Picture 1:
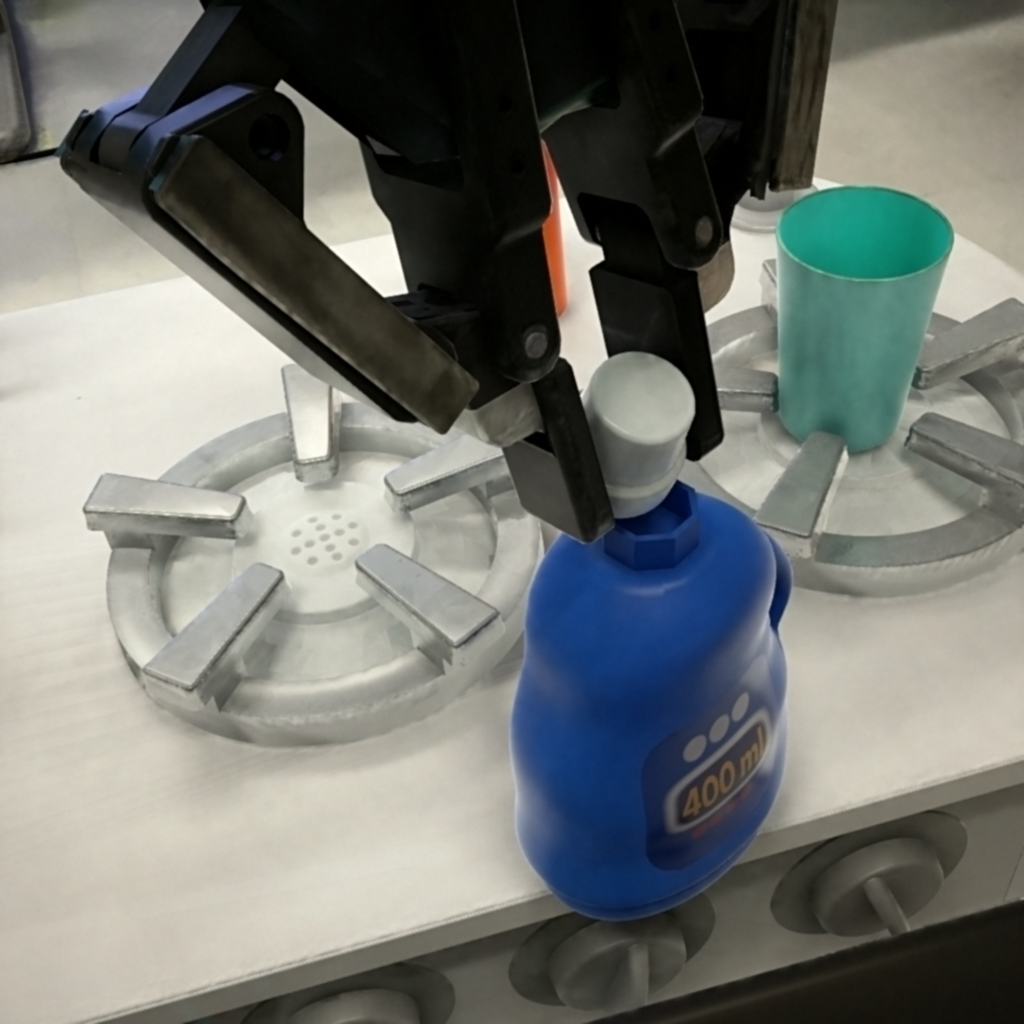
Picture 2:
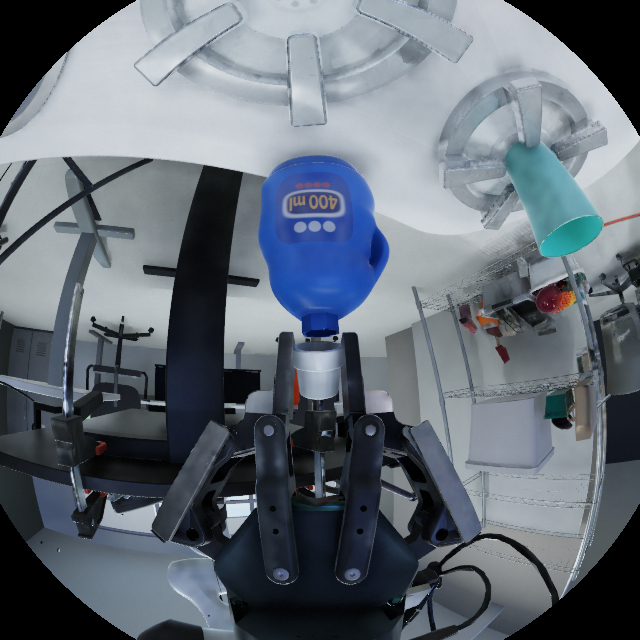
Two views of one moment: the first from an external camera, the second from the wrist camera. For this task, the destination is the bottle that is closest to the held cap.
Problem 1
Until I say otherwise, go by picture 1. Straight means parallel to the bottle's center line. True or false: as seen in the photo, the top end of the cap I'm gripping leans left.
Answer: False
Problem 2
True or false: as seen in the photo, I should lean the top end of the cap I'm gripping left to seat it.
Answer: True
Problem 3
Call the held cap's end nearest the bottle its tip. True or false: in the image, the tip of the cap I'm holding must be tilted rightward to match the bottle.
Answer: True
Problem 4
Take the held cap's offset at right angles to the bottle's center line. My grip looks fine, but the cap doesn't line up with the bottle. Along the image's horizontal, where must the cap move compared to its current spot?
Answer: To the right of it.
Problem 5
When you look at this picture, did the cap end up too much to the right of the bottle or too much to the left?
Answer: left
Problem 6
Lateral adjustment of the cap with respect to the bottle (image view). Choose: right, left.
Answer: Right
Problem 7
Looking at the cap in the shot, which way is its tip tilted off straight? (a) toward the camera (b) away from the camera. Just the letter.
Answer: b
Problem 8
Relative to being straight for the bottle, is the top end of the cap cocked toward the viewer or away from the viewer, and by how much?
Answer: Toward the viewer, 17°
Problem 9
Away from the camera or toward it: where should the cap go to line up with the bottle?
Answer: Toward it
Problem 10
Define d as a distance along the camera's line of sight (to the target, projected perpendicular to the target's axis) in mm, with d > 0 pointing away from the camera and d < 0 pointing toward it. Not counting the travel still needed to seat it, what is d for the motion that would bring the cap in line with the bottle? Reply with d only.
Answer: -4.4
